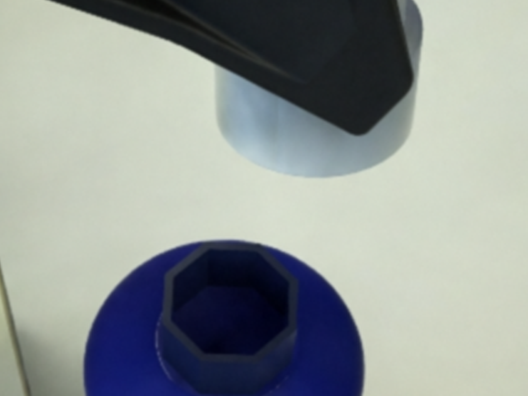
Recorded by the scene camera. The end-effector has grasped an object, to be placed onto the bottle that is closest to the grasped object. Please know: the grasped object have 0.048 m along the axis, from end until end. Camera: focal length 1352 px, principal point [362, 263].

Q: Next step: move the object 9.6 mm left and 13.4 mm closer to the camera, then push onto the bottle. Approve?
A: Not yet. Swing the object's upper end 4° right and 16° closer to the camera, pivoting on its leading end. Then make that move, and push it straight on.

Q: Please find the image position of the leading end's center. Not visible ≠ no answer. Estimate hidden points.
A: [314, 113]

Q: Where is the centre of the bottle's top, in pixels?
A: [230, 301]

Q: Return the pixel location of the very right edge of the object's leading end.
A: [413, 120]

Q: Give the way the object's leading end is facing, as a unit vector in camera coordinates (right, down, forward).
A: [-0.06, 0.70, 0.71]

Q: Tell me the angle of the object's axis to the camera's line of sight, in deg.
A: 51°

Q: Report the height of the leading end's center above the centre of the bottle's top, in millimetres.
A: 37.4 mm

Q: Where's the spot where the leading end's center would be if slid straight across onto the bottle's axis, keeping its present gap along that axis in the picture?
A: [239, 183]

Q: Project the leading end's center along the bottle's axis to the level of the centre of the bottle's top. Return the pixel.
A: [295, 237]

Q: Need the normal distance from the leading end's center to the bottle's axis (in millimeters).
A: 16.5 mm
